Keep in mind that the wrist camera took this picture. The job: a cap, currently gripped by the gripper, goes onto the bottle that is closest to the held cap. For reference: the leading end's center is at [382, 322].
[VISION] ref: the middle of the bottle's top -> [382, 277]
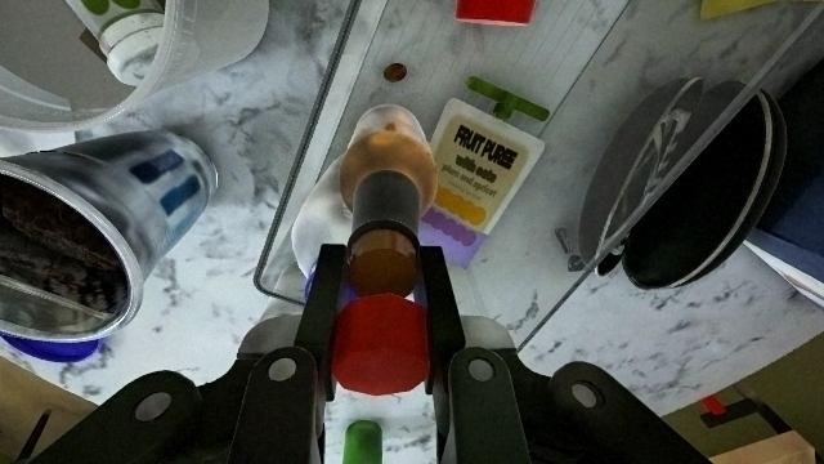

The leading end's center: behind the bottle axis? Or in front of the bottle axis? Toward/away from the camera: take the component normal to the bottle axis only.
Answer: behind
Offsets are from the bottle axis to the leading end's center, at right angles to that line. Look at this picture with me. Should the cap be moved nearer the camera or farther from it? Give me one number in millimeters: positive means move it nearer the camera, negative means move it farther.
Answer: +5 mm
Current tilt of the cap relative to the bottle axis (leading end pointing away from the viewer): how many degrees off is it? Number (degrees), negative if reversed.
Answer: -11
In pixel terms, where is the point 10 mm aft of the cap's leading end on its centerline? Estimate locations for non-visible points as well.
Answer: [382, 358]
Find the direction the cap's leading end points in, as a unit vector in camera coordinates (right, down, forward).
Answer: [-0.06, -0.64, 0.76]
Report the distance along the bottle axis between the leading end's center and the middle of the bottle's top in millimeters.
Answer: 13 mm
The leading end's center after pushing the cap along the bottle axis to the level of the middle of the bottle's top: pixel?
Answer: [383, 291]
